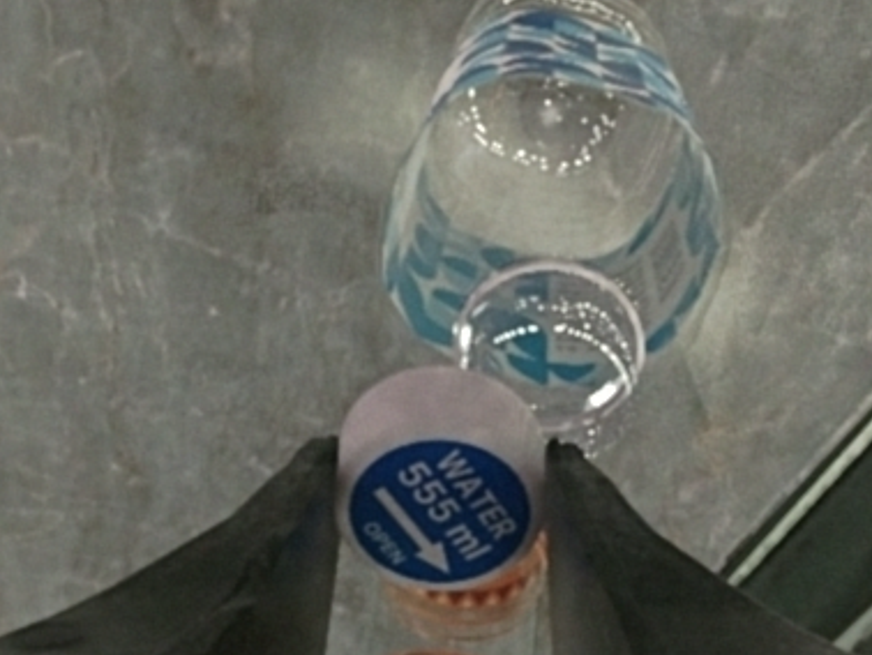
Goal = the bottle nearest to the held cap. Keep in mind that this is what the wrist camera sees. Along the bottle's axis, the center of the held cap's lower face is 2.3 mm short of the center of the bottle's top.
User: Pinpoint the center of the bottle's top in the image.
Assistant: (547, 397)
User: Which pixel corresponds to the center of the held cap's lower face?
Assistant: (441, 453)
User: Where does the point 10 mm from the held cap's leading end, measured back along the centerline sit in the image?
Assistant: (440, 494)
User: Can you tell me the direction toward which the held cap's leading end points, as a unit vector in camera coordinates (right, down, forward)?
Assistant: [0.01, -0.54, 0.84]
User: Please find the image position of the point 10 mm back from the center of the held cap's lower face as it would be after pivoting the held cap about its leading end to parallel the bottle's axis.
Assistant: (434, 493)
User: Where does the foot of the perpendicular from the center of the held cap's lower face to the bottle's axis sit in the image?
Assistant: (547, 405)
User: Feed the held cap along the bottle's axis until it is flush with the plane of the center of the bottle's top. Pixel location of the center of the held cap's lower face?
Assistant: (443, 445)
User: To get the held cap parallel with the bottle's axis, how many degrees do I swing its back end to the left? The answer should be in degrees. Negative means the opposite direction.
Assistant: 5
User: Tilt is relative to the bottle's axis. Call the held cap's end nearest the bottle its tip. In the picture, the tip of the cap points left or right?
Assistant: left
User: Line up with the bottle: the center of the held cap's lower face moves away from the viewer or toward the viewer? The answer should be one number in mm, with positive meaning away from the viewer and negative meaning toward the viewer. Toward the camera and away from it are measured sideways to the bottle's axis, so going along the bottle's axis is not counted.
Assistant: -10.1
